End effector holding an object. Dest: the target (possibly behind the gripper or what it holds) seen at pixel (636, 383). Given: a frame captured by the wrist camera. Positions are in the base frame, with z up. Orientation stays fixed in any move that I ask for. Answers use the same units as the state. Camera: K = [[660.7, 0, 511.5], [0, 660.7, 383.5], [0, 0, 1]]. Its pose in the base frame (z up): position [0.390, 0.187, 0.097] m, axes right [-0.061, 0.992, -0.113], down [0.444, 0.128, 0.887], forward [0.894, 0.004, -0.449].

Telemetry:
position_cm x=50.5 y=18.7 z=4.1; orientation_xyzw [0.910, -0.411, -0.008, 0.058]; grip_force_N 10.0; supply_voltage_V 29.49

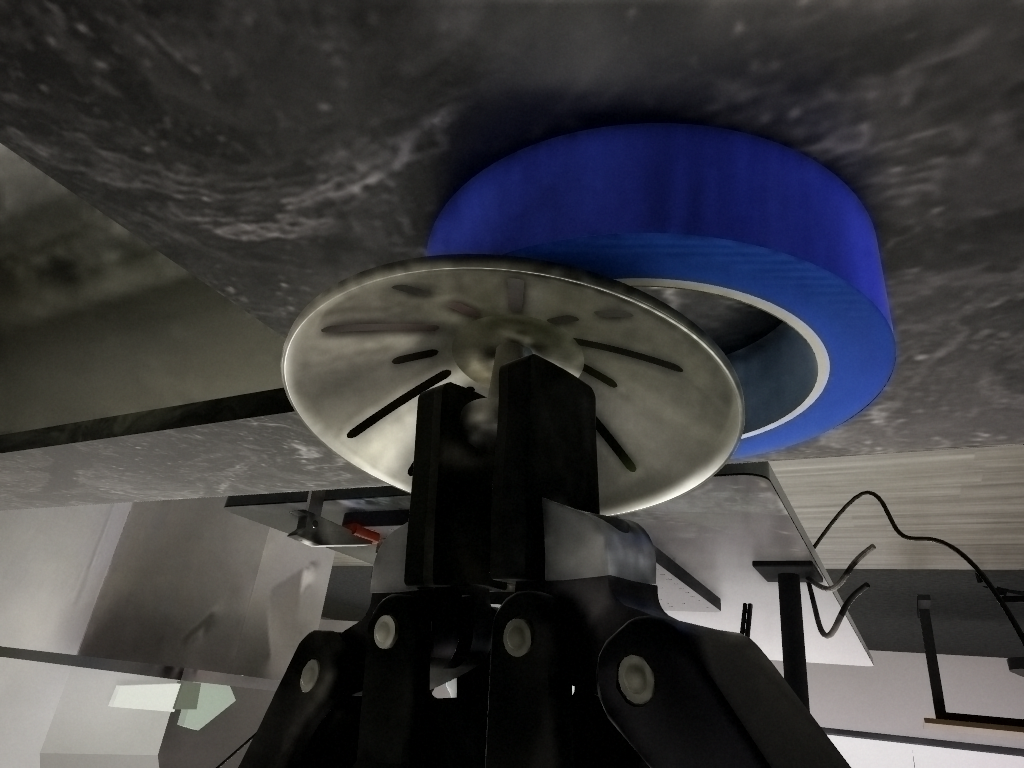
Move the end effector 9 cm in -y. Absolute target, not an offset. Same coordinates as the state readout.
x=50.5 y=9.7 z=4.1

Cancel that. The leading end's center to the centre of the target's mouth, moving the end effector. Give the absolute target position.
x=52.2 y=21.5 z=3.6
